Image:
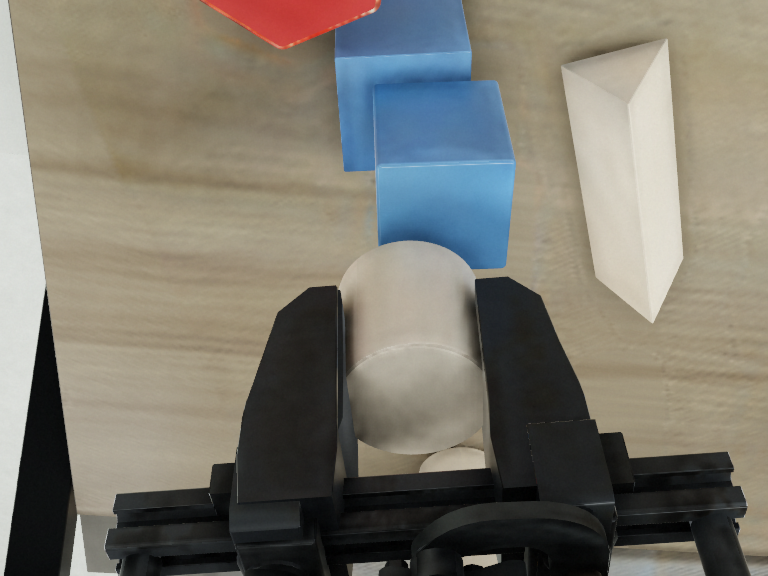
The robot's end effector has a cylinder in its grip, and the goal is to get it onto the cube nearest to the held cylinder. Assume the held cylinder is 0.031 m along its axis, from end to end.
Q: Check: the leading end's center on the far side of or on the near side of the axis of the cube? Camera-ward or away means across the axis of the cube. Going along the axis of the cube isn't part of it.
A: far side
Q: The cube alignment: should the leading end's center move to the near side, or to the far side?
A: near side
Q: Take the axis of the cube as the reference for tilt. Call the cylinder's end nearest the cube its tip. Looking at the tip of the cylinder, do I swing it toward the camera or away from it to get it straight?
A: Toward
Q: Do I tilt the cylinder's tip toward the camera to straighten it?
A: Yes.
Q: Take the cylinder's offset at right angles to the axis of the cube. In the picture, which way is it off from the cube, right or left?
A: left
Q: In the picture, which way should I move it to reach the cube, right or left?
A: right
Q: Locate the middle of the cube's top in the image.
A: (444, 220)
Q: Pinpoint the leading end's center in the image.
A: (408, 295)
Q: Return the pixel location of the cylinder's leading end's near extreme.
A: (401, 238)
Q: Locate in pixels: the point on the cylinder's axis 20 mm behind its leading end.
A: (412, 362)
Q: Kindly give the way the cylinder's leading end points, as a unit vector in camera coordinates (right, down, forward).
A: [-0.02, -0.63, 0.78]
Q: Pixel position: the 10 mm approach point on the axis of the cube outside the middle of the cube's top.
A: (448, 253)
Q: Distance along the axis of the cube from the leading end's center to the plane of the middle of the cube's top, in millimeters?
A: 7.1 mm
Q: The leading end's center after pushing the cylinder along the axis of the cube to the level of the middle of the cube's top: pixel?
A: (406, 272)
